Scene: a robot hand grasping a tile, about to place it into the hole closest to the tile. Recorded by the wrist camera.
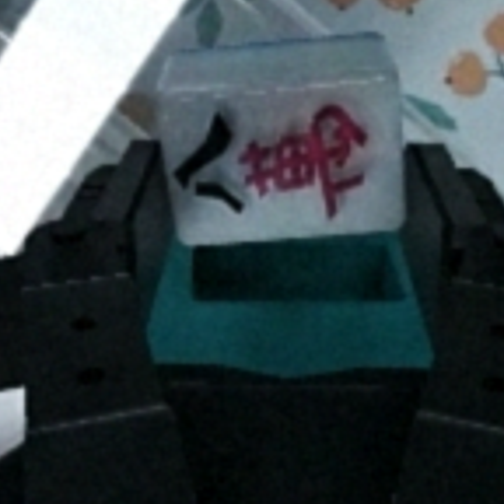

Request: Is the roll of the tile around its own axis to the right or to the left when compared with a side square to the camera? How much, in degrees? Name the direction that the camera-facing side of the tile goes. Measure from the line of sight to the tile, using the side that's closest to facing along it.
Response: 3° left
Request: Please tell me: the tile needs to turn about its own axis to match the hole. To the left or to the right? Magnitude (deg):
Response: 4° right
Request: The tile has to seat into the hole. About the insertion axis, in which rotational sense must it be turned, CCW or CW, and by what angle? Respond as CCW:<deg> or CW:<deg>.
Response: CCW:4
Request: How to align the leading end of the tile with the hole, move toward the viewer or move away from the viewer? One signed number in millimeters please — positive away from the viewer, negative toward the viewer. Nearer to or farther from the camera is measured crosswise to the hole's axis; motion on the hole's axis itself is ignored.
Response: 21.3
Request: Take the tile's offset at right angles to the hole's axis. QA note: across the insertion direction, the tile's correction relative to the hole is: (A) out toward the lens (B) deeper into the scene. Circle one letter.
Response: B
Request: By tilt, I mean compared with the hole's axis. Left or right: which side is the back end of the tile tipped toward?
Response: Left
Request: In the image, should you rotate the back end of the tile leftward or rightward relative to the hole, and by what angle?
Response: Rightward, 8°
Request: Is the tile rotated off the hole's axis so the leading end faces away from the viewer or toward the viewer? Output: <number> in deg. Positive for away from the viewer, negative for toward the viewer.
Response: 5
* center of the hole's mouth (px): (294, 270)
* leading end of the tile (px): (291, 212)
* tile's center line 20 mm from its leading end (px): (281, 122)
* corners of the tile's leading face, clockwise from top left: (191, 194), (391, 178), (405, 233), (179, 250)
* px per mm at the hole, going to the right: 4.3
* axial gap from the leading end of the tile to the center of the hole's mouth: 25.7 mm
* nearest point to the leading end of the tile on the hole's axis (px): (299, 170)
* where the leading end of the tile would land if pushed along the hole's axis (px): (286, 322)
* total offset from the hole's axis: 21.4 mm
